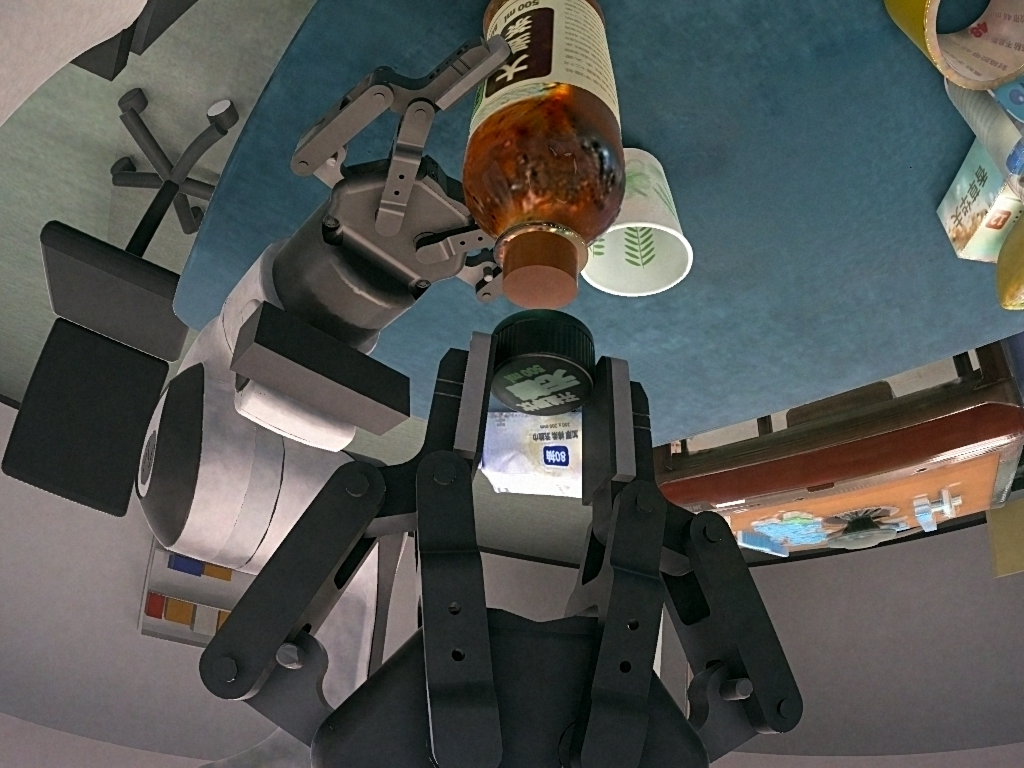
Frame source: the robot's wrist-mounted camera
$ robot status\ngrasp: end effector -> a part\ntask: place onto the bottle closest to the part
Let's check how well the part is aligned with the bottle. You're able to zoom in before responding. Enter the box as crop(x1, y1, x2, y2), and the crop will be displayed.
crop(430, 190, 710, 470)
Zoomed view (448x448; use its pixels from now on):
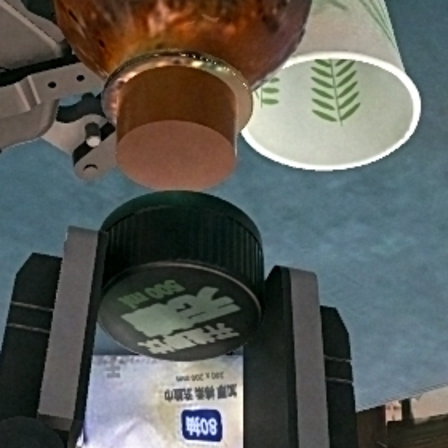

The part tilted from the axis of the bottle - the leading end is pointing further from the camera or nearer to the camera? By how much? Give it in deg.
further, 10°

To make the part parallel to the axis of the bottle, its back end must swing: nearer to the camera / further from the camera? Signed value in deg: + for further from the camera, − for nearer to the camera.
10

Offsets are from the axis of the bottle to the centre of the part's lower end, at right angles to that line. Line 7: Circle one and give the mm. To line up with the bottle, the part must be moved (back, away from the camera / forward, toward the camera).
Back, away from the camera, 5.7 mm
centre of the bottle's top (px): [175, 158]
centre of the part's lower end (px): [179, 247]
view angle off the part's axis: 49°
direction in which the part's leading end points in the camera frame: [0.07, -0.80, 0.59]
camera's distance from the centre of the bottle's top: 17.5 cm
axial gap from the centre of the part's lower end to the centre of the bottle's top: 24.5 mm
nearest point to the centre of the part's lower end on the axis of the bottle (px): [168, 261]
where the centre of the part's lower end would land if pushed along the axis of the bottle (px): [186, 142]
